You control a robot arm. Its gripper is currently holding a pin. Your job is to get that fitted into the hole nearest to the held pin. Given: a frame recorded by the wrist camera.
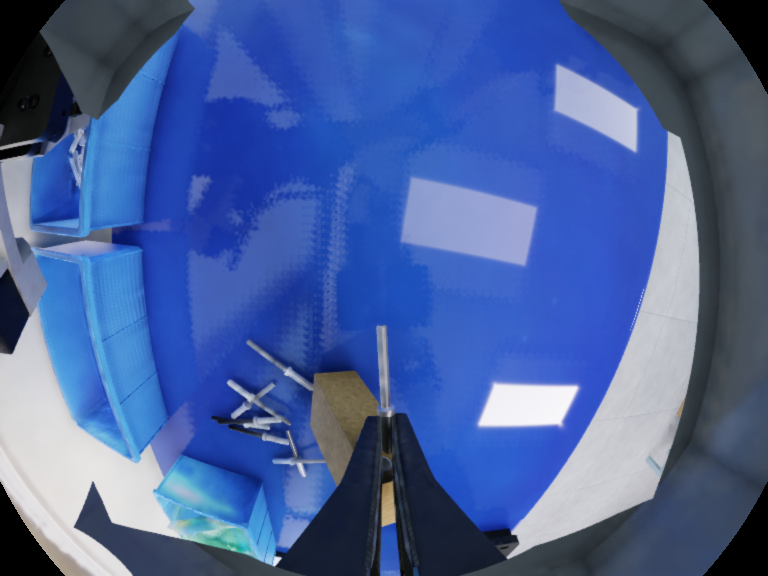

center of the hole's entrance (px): (381, 463)
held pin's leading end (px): (388, 451)
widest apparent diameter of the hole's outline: 18 px
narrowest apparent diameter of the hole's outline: 12 px
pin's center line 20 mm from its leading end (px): (385, 405)
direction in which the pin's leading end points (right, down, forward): [0.05, 0.99, 0.12]
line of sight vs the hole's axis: 42°
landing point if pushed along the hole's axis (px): (383, 468)

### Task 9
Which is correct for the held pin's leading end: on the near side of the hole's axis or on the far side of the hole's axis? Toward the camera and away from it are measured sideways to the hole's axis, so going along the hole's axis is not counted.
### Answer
near side

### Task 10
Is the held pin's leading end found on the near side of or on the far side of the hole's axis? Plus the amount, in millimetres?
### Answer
2.6 mm to the near side

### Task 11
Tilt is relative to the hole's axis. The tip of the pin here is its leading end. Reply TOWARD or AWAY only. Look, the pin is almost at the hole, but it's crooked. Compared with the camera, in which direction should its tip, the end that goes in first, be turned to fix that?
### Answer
AWAY

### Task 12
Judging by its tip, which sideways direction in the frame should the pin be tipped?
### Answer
Left

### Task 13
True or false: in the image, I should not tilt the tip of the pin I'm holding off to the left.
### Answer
False
